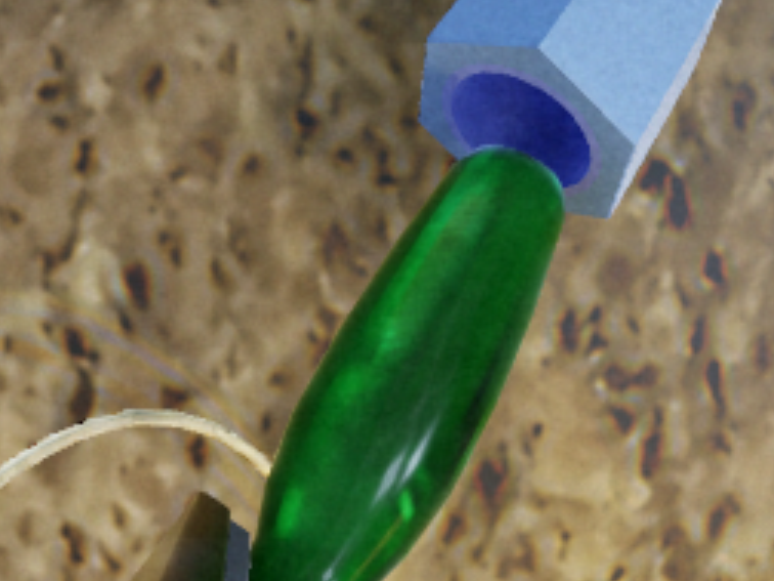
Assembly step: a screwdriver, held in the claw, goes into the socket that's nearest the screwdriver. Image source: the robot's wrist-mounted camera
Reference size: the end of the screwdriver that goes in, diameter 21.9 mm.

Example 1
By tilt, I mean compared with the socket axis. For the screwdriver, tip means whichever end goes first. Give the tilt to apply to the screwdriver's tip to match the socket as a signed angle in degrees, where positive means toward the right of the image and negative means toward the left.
+5°
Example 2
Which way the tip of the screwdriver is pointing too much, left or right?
It points too much to the left.
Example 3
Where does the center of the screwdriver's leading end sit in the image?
[518, 173]
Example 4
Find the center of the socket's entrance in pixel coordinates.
[519, 132]
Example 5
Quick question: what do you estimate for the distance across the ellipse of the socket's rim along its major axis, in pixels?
158 px
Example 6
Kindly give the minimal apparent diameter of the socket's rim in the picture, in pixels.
91 px
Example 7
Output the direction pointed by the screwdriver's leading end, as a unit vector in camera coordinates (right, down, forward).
[0.42, -0.70, 0.57]
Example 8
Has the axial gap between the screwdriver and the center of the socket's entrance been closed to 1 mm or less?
no
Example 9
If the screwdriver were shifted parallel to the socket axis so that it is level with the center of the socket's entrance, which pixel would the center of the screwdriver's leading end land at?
[537, 144]
